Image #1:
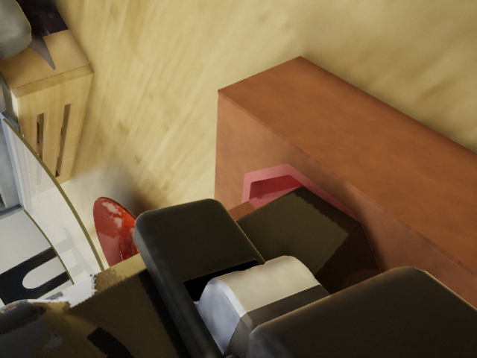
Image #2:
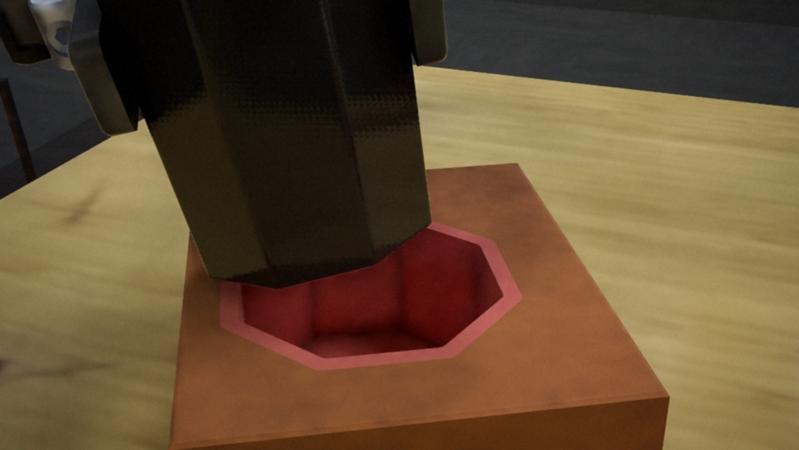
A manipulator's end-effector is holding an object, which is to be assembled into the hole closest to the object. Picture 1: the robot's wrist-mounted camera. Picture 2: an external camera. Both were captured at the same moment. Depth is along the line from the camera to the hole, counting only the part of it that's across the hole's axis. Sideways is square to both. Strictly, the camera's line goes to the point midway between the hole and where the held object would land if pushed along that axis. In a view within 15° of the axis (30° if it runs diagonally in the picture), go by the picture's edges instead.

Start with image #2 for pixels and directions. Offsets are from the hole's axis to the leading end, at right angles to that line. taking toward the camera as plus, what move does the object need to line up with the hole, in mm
+7.4 mm

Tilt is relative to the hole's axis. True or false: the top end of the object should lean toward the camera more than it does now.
True

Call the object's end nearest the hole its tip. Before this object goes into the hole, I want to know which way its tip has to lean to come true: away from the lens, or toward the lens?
Away from the lens

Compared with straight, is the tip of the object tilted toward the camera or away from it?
The tip is tilted 6° toward the camera.

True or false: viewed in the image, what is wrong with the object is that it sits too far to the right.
False

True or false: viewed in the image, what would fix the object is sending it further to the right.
True

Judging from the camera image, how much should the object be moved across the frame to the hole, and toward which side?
10.4 mm toward the right

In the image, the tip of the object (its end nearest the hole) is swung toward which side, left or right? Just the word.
right
